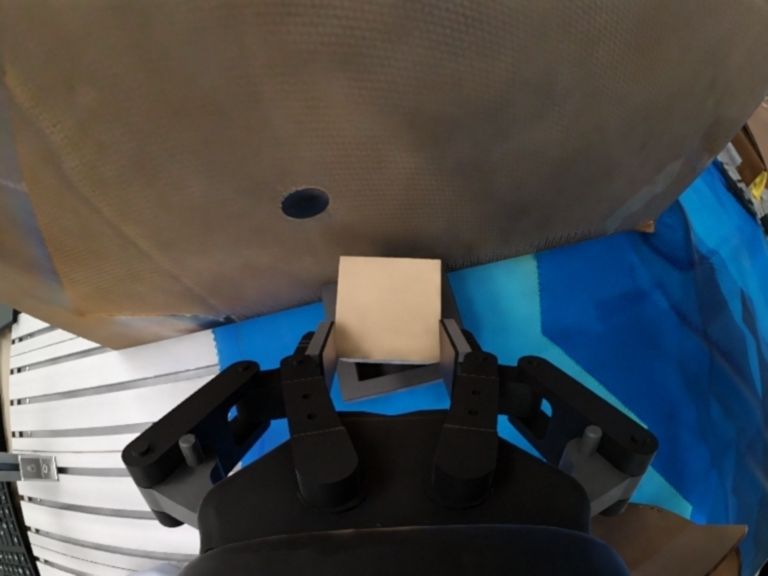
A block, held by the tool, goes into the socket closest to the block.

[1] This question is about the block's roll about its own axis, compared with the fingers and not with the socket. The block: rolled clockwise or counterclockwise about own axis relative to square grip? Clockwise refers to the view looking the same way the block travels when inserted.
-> clockwise
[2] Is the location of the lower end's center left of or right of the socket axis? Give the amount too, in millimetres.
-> left, 0.1 mm
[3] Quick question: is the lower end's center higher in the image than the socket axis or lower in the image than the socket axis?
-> higher
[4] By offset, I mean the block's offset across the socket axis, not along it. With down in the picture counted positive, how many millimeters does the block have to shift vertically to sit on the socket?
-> 3.6 mm
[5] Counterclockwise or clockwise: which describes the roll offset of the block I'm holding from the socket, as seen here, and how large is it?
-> Clockwise, 15°.
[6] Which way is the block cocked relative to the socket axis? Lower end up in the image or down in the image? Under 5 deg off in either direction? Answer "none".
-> up
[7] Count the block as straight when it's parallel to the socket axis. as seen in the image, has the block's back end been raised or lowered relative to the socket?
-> it's been lowered.
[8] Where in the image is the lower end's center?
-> [388, 322]
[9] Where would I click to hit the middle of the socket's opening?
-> [387, 336]
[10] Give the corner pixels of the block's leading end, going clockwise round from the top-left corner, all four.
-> [350, 282], [428, 285], [427, 364], [345, 361]
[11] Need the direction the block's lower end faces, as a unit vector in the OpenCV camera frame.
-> [0.01, 0.25, 0.97]
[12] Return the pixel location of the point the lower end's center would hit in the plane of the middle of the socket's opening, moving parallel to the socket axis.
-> [387, 330]
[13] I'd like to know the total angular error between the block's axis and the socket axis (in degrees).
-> 7 deg
